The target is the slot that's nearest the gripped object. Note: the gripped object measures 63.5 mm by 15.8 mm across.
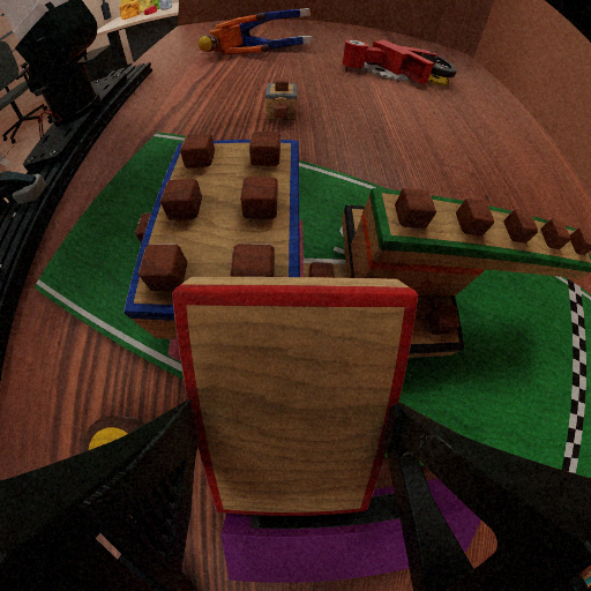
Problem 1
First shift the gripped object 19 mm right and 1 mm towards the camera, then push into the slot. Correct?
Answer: No. Tilt the gripped object's rear end 16° away from the camera, pivoting on its leading end. Then make that move, and push it straight in.
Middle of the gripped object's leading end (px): [291, 502]
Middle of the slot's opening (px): [334, 512]
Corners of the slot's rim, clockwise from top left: [259, 501], [398, 493], [411, 515], [256, 527]
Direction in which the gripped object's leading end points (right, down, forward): [-0.02, 0.96, 0.28]
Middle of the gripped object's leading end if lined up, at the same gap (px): [335, 506]
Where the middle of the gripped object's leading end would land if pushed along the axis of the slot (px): [291, 508]
